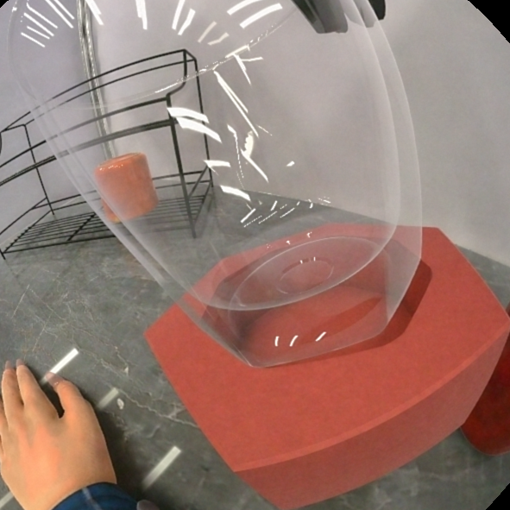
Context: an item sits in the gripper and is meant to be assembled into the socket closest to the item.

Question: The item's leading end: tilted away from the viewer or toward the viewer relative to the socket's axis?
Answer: Away
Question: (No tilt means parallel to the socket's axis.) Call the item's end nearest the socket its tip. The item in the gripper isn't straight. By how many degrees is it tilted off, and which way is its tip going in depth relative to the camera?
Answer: 3.4°, tip away from the camera
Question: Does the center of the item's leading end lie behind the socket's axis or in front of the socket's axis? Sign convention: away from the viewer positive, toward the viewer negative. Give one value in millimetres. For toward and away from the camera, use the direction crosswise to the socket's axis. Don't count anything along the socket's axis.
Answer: -10
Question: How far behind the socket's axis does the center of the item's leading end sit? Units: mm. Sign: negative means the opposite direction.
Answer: -10
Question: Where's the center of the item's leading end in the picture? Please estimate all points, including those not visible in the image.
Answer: x=305, y=279
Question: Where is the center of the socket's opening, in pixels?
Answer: x=312, y=277
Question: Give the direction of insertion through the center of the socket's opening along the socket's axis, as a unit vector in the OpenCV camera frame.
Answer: [0.31, 0.89, 0.33]
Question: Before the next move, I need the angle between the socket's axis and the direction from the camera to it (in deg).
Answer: 62.7°
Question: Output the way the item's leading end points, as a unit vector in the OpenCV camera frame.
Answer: [0.43, 0.83, 0.35]
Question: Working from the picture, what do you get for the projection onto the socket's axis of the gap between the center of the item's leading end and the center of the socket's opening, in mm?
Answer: 5 mm
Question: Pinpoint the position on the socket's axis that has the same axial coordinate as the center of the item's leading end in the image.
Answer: x=309, y=263
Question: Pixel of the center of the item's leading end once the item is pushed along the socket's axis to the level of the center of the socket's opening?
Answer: x=309, y=294
